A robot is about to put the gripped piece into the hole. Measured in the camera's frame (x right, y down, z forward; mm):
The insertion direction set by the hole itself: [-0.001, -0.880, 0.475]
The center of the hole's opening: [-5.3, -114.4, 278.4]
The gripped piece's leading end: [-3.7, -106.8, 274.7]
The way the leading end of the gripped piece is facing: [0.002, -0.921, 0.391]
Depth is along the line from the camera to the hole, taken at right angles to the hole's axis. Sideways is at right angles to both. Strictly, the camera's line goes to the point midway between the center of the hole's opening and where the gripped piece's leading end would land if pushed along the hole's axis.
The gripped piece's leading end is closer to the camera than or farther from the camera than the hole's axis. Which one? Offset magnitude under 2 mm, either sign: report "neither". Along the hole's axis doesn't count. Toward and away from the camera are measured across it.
neither

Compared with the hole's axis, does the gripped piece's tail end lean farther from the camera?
yes

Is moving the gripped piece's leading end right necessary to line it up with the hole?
no
